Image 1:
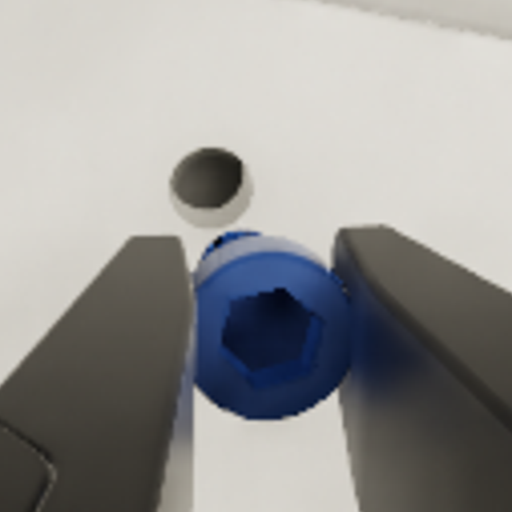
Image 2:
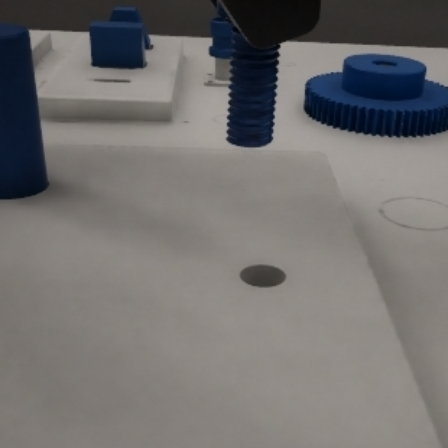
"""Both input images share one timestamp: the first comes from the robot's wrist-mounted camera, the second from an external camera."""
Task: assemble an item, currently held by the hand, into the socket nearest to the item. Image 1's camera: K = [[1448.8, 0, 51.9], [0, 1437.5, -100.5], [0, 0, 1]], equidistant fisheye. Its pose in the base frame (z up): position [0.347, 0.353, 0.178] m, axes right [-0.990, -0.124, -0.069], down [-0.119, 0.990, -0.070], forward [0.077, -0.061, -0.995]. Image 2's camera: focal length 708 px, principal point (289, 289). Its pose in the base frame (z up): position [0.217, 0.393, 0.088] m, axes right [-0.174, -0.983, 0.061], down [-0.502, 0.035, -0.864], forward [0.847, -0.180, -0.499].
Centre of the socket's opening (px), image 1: (211, 188)
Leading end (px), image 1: (240, 272)
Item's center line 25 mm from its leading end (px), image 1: (265, 327)
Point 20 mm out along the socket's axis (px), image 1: (219, 215)
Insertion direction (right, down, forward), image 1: [0.07, 0.07, 1.00]
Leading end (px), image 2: (249, 140)
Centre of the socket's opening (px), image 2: (262, 275)
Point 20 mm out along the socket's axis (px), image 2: (267, 180)
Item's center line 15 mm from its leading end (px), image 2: (254, 51)
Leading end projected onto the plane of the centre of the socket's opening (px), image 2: (244, 281)
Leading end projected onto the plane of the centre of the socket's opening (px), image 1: (225, 224)
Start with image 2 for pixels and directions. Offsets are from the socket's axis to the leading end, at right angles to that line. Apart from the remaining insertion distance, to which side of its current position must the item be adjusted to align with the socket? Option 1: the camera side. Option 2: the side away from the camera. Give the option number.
2
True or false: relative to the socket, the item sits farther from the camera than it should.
False
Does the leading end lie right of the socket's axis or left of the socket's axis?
Left
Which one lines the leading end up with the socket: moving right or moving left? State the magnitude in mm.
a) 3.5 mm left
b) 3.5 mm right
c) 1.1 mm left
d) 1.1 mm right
b
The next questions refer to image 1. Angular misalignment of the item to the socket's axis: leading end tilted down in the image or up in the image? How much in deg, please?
Down, 1°
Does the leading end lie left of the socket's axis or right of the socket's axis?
Right
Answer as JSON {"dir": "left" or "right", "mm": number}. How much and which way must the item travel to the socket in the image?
{"dir": "left", "mm": 1.6}
